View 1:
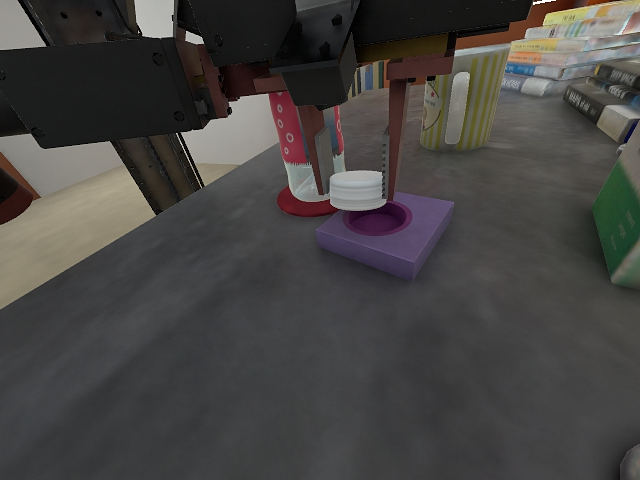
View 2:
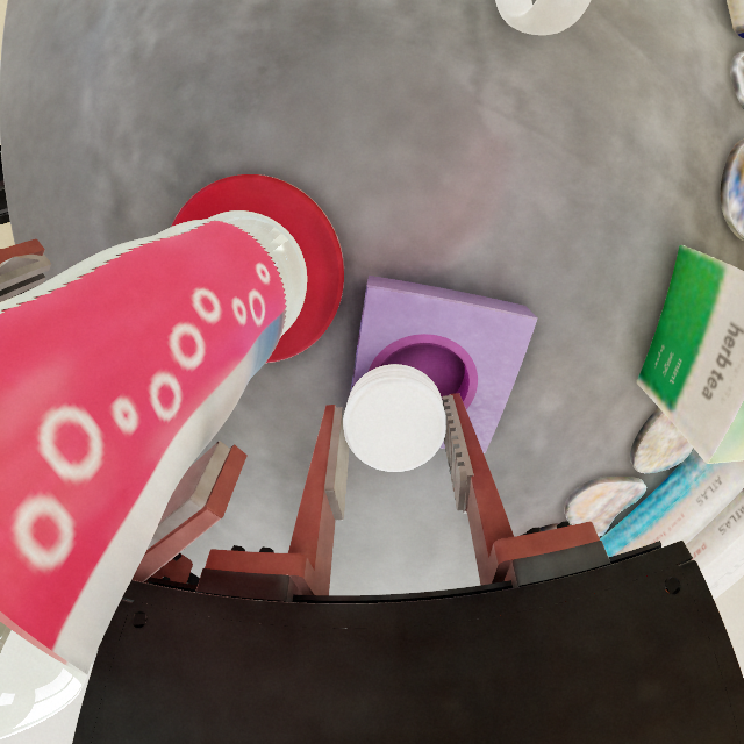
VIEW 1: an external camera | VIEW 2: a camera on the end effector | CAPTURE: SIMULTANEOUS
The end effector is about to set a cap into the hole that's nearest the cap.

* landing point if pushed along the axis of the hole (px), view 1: (358, 216)
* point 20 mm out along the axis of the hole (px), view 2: (426, 412)
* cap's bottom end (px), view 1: (357, 202)

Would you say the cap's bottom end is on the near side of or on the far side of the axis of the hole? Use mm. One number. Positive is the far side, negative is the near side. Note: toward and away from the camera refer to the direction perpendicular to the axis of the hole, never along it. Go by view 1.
+1
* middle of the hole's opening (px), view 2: (422, 386)
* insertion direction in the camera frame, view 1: [0.14, 0.79, 0.59]

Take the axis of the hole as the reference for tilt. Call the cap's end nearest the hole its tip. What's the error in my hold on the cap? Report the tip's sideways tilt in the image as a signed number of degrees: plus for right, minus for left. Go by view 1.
-3°

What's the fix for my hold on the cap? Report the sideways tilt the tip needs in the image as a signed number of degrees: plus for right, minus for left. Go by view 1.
3°
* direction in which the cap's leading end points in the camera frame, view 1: [0.06, 0.91, 0.42]
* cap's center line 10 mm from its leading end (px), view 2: (394, 419)
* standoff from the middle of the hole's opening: 12 mm
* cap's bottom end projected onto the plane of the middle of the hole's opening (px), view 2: (394, 394)
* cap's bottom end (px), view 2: (395, 409)
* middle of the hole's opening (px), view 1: (376, 215)

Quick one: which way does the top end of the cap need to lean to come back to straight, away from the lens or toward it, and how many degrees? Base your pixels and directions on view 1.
Toward the lens, 12°
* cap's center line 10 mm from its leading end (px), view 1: (357, 188)
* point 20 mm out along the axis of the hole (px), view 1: (376, 191)
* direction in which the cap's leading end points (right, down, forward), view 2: [0.07, -0.29, 0.96]
